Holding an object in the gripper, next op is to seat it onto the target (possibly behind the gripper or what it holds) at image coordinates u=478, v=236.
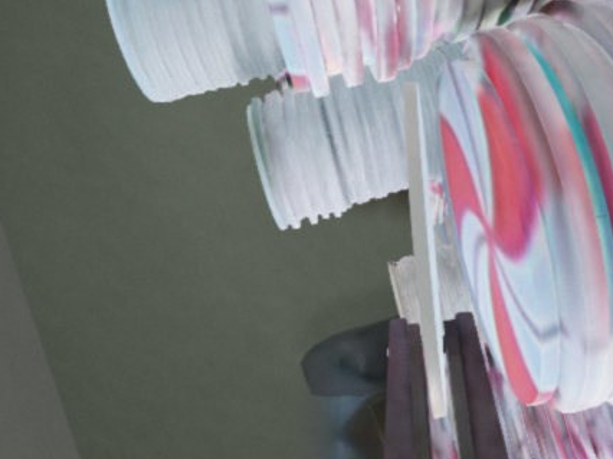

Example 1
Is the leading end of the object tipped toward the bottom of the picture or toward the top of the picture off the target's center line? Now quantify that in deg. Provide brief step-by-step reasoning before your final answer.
Leading end at (432, 250)
10 mm back along its center line: (399, 253)
If it were straight, that would be at (400, 258)
The difference has a component of 5.0 px toward the top of the picture
At about 3.32 px/mm, that's 5.0 / 3.32 = 1.5 mm
Its rear end leans asin(1.5 / 10) = 9° that way, so its leading end points toward the bottom of the picture
Answer: 9° down
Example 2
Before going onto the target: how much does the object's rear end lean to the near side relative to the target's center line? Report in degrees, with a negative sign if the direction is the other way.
-8
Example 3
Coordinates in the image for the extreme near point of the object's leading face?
(428, 247)
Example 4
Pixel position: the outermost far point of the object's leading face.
(435, 252)
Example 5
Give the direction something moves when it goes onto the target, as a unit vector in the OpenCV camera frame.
[0.97, -0.24, 0.00]
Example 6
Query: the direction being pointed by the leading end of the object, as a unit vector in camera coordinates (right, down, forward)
[0.99, -0.09, -0.13]
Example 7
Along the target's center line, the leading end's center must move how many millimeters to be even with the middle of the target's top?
13.0 mm
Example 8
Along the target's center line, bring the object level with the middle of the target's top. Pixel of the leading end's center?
(474, 240)
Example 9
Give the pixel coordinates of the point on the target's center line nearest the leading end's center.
(435, 247)
